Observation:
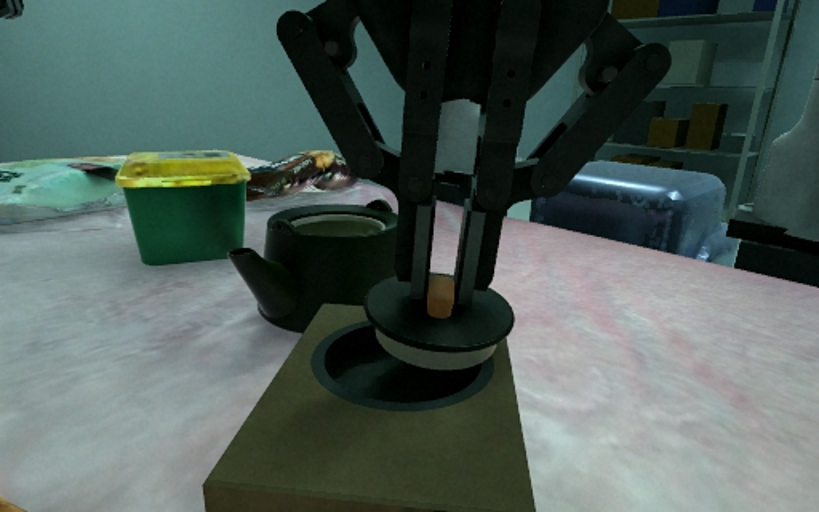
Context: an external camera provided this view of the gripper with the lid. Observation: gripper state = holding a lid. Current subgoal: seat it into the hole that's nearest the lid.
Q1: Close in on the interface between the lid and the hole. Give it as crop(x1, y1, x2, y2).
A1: crop(230, 140, 590, 500)
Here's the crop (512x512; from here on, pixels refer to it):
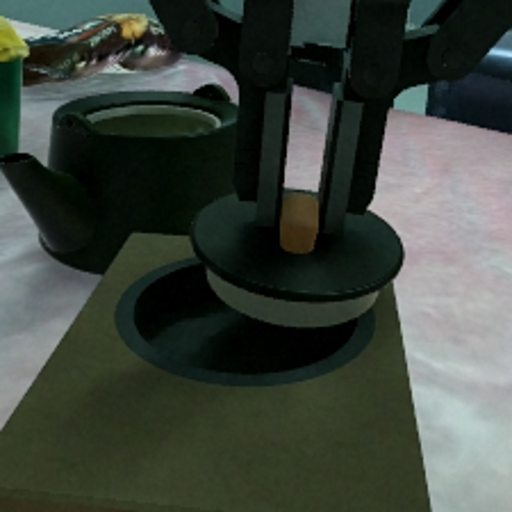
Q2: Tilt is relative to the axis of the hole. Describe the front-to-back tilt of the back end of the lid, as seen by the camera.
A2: Leaning toward the camera
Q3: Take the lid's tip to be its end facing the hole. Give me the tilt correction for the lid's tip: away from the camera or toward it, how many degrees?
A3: Toward the camera, 5°
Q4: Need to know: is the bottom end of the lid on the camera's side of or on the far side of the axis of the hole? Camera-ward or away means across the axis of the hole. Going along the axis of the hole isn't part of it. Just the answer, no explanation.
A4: far side
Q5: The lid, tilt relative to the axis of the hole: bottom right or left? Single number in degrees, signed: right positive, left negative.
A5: -3
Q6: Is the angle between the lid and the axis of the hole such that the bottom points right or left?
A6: left
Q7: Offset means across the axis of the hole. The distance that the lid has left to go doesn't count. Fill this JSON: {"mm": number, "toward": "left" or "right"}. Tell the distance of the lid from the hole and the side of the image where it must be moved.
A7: {"mm": 12.6, "toward": "left"}
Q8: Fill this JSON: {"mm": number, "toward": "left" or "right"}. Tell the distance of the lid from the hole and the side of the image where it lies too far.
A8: {"mm": 12.6, "toward": "right"}
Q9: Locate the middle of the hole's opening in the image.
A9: (245, 308)
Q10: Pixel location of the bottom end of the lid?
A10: (292, 275)
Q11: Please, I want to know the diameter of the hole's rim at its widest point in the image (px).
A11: 224 px
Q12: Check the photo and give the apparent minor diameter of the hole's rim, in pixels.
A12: 114 px
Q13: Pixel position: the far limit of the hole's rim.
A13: (250, 259)
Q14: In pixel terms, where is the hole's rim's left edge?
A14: (135, 303)
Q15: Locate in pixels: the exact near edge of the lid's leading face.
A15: (292, 328)
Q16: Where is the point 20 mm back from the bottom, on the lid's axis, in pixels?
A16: (299, 213)
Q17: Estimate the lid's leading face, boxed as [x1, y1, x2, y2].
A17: [206, 233, 378, 329]
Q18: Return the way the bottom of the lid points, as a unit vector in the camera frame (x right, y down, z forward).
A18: [-0.08, 0.91, 0.40]
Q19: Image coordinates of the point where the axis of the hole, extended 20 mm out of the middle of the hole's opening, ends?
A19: (247, 240)
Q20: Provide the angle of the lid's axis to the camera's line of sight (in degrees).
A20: 58°
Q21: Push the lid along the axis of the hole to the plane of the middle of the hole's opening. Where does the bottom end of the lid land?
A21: (291, 288)
